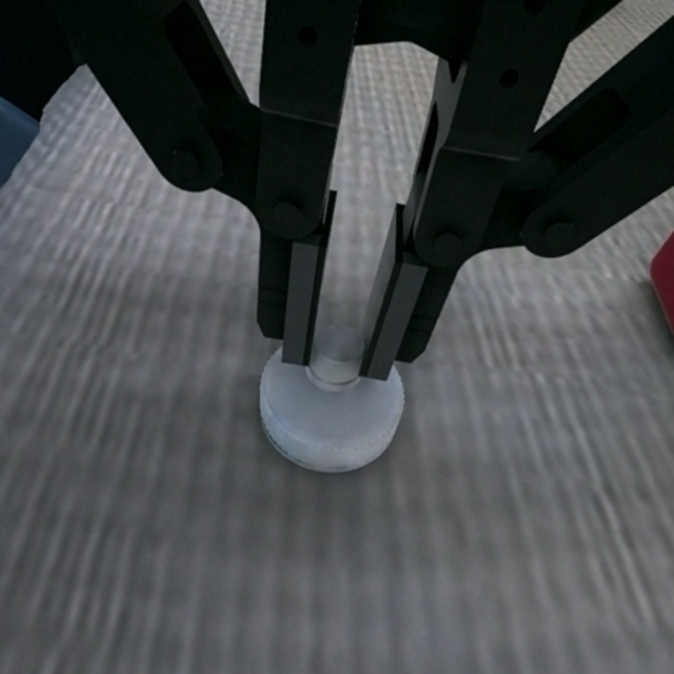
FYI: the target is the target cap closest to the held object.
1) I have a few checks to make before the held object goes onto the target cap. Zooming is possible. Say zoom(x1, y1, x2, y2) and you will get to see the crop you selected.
zoom(210, 240, 450, 480)
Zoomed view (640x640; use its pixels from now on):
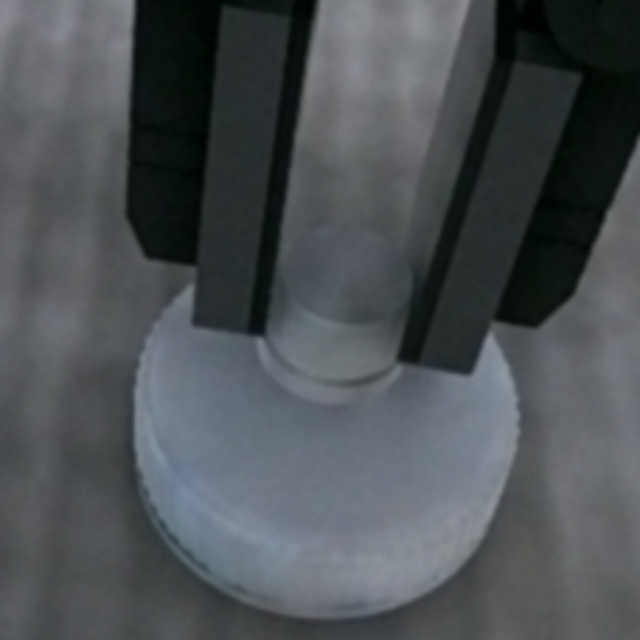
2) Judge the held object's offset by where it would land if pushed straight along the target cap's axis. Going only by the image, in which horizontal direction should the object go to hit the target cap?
Rightward
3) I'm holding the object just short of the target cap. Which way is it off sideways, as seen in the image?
Left.
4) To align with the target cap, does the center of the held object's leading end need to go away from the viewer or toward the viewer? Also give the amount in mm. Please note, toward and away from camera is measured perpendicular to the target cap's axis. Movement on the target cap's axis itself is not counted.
toward, 0.1 mm
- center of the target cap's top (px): (331, 381)
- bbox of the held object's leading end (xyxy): [257, 290, 404, 404]
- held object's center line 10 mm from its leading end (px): (345, 277)
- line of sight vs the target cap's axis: 36°
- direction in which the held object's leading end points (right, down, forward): [-0.13, 0.66, 0.74]
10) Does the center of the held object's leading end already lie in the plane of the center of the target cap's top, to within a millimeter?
no
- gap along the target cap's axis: 5.5 mm
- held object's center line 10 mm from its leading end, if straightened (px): (344, 279)
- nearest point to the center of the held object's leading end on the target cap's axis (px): (337, 347)
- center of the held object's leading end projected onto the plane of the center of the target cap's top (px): (325, 379)
